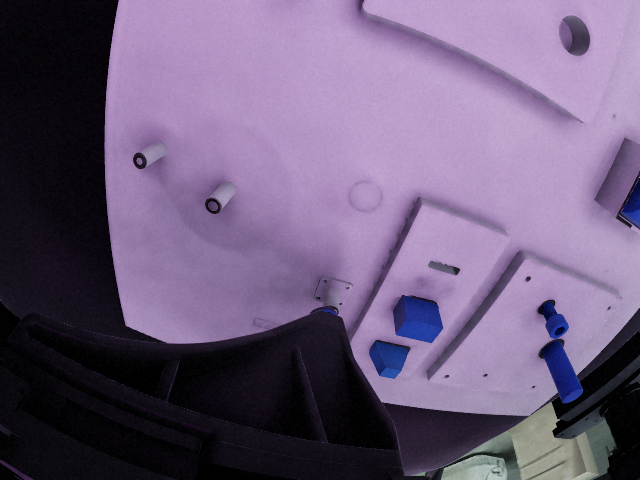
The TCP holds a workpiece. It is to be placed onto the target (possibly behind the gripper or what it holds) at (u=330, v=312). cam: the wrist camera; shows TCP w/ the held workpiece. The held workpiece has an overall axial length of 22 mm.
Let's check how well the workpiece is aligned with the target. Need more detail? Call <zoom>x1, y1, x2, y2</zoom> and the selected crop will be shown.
<zoom>270, 260, 370, 360</zoom>
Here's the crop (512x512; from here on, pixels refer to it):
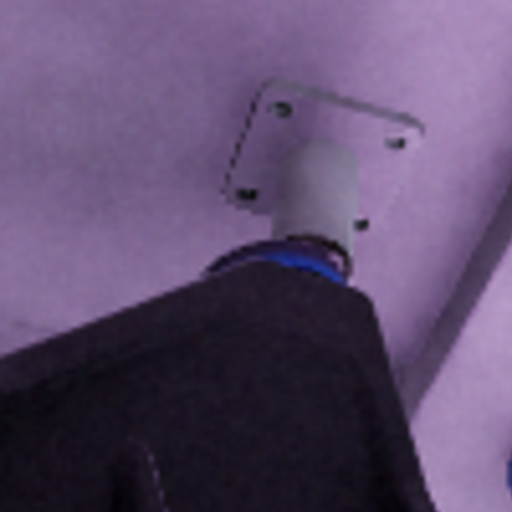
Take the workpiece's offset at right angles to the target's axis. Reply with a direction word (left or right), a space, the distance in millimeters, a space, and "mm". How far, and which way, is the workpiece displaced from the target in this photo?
left 3.4 mm
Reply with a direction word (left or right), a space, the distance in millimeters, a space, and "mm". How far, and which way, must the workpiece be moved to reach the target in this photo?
right 3.4 mm
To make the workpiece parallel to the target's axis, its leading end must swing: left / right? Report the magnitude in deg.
Right, 10 degrees
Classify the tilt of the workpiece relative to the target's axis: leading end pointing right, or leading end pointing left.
Left
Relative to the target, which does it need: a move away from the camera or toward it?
away
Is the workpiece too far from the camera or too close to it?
Too close to the camera, by 2.9 mm.
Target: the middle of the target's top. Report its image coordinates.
(309, 268)
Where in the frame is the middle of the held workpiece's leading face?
(270, 291)
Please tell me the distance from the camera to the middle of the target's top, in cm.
16.1 cm
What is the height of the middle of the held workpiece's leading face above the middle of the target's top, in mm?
6.7 mm
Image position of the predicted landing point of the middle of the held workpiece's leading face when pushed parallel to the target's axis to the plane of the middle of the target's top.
(277, 243)
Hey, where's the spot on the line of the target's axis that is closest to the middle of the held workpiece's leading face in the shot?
(303, 317)
